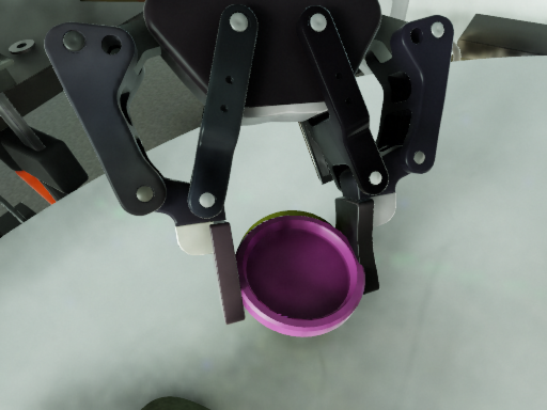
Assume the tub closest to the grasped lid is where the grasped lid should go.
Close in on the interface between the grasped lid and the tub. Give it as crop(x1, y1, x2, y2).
crop(160, 160, 410, 410)
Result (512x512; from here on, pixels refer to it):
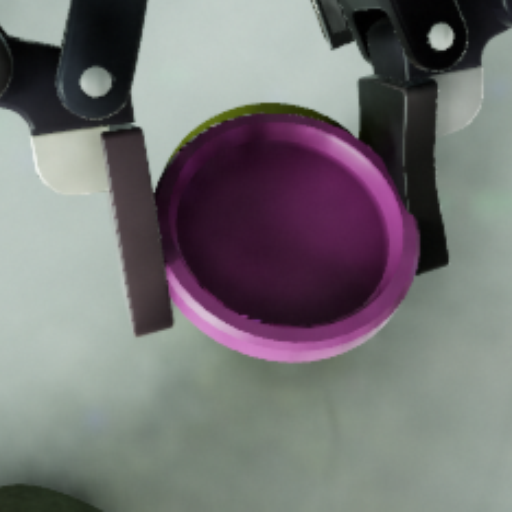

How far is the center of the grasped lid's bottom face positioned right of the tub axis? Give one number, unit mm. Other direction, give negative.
2.0

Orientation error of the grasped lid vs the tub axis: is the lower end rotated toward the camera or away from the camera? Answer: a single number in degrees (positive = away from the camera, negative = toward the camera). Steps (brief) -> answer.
Lower end at [281, 231]
10 mm back along its center line: [288, 203]
If it were straight, that would be at [279, 205]
The difference has a component of 2.1 px away from the camera
At about 4.89 px/mm, that's 2.1 / 4.89 = 0.4 mm
Its tail end leans asin(0.4 / 10) = 2° that way, so its lower end points toward the camera
Final answer: -2

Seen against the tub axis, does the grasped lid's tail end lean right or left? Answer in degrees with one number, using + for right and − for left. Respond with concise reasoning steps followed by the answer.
Lower end at [281, 231]
10 mm back along its center line: [288, 203]
If it were straight, that would be at [279, 205]
The difference has a component of 9.0 px right
At about 5.53 px/mm, that's 9.0 / 5.53 = 1.6 mm
Its tail end leans asin(1.6 / 10) = 9° that way, so its lower end points left
Final answer: 9

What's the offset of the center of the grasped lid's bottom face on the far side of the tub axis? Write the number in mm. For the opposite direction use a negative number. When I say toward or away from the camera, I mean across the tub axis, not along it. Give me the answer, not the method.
-12.1

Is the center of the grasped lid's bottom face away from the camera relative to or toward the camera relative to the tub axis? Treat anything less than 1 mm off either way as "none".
toward

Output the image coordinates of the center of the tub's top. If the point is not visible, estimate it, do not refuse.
[268, 191]

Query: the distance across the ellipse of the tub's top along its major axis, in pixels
223 px

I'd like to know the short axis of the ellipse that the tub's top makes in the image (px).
195 px

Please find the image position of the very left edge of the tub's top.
[156, 198]

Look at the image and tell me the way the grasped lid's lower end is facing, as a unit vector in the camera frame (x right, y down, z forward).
[-0.08, 0.66, 0.75]

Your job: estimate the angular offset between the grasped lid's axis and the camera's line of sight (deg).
31°

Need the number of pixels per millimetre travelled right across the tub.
4.8

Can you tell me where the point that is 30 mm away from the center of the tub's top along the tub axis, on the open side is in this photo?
[260, 104]

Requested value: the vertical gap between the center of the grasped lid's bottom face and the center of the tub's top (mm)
5.2 mm
